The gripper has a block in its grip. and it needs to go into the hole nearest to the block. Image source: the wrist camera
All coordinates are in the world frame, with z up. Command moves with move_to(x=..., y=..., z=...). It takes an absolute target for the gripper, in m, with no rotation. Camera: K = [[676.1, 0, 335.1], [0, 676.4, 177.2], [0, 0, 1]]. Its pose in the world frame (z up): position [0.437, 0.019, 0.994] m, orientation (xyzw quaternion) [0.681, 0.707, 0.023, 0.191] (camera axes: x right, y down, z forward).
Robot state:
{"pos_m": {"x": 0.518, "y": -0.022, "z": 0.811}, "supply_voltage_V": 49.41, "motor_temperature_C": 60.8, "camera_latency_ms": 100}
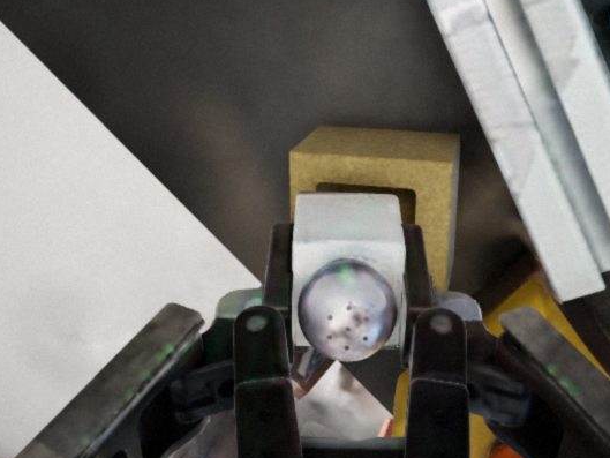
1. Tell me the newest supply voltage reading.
49.41 V
